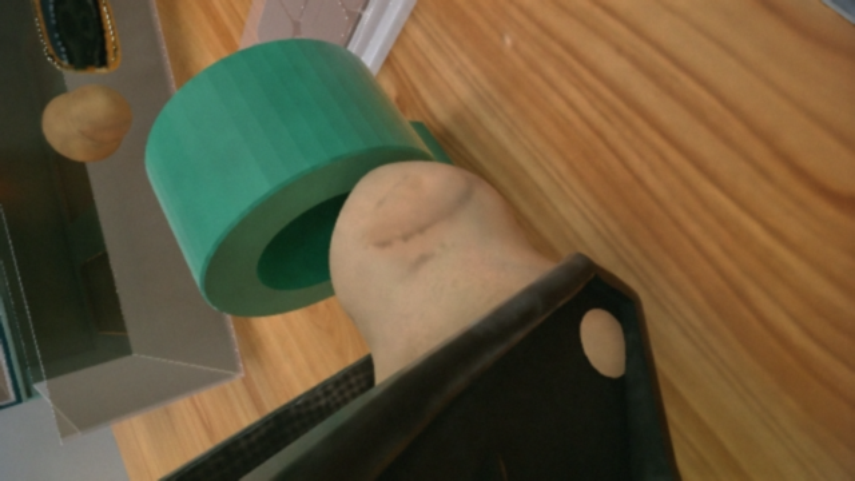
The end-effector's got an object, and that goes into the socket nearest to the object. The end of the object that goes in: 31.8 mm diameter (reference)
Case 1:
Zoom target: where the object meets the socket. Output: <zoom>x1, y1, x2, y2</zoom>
<zoom>70, 10, 540, 480</zoom>
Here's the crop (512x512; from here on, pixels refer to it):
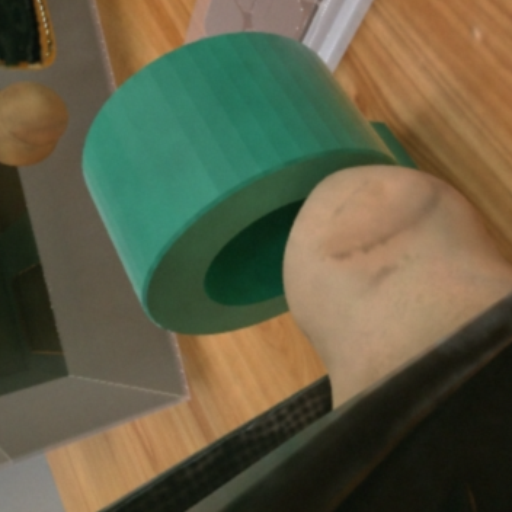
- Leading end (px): [331, 181]
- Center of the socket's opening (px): [287, 253]
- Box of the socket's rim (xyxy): [203, 194, 362, 305]
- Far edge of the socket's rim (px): [309, 280]
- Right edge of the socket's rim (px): [361, 208]
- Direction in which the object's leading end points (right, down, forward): [-0.51, -0.79, 0.35]
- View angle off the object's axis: 61°
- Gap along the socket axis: 1 mm
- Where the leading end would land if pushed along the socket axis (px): [327, 174]
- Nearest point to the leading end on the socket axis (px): [291, 259]
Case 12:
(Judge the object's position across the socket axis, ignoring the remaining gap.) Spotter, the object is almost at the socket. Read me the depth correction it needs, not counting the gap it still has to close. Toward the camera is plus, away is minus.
-17 mm
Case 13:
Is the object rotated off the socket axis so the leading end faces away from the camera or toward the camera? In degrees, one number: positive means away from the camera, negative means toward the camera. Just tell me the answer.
-1
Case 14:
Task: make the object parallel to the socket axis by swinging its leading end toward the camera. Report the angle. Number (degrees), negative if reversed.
-1
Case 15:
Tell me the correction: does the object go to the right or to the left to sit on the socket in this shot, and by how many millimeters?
To the left, 13 millimeters
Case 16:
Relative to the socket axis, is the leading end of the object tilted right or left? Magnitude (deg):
Right, 1°
